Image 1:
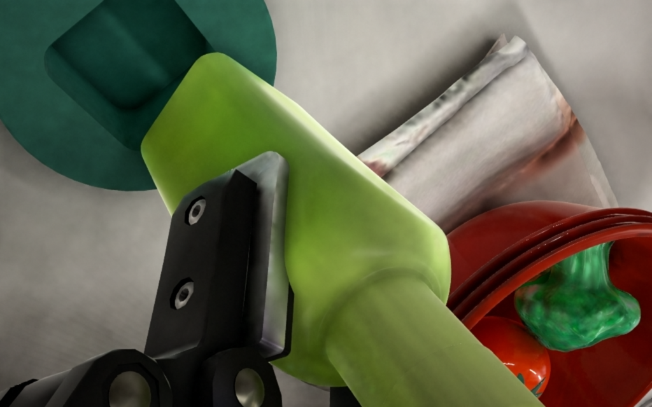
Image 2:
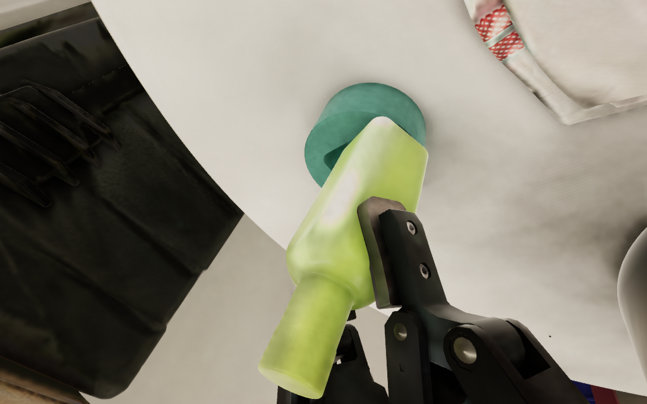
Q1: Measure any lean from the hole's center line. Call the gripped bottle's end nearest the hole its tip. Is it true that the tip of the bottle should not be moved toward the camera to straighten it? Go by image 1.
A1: No
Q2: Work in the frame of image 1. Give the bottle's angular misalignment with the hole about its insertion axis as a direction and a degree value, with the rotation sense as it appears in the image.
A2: anticlockwise 16 deg
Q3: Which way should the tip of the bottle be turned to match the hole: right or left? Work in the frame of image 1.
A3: Right
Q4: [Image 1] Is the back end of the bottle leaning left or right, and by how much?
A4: Right, 3°
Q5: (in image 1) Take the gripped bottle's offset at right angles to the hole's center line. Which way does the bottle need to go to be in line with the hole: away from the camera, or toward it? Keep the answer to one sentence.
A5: It needs to go toward the camera.
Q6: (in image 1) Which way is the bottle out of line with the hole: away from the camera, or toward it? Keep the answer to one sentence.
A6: It is out of line away from the camera.
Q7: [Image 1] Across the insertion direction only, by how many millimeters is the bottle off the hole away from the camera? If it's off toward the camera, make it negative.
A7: +21.8 mm
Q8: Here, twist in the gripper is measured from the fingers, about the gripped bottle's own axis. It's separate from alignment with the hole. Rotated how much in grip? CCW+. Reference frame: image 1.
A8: +4°
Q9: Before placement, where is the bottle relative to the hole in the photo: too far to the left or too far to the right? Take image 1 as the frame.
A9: It's too far to the right.
